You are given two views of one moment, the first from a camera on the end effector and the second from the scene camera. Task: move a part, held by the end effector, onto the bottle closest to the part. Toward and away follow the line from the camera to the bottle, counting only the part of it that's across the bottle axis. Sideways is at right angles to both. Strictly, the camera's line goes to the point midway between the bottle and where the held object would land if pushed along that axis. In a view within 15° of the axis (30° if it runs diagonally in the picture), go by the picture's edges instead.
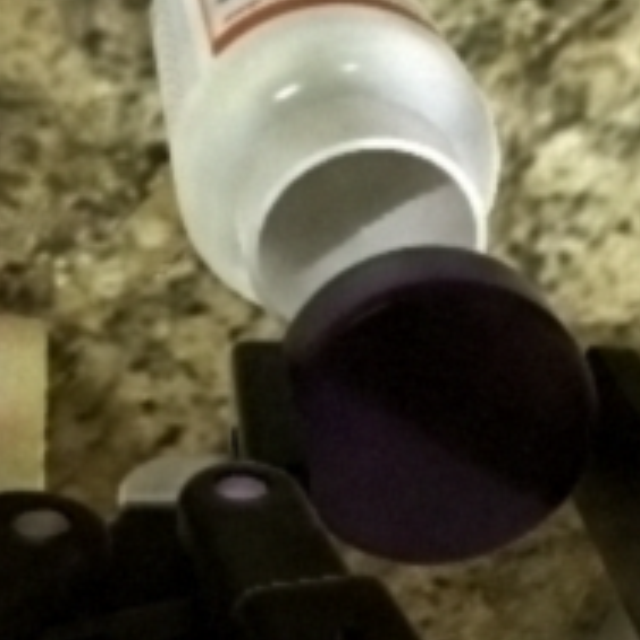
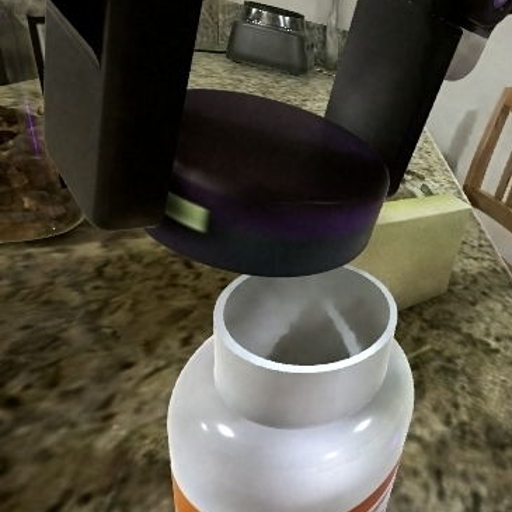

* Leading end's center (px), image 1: (421, 384)
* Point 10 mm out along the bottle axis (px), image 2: (317, 263)
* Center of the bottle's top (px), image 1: (367, 248)
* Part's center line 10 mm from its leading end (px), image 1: (435, 419)
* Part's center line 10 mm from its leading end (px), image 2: (275, 157)
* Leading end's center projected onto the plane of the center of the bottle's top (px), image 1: (392, 311)
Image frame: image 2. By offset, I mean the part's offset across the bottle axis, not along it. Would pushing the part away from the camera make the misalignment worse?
Yes
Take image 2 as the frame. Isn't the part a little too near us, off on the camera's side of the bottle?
No
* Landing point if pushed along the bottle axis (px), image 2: (261, 287)
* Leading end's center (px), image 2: (264, 206)
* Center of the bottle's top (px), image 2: (312, 305)
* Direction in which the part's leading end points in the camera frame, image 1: [-0.05, -0.33, 0.94]
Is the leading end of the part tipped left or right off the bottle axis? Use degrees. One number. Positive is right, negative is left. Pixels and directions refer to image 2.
-9
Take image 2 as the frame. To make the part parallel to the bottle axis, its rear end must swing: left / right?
Left
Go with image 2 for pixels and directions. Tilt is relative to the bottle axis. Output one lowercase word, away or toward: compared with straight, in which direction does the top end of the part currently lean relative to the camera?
toward
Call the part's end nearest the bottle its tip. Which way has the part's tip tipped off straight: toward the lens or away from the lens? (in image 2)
Away from the lens, by 6°.
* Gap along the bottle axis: 0.018 m
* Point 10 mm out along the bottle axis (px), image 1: (382, 285)
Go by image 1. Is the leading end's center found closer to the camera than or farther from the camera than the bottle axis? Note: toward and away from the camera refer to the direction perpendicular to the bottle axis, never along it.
Farther
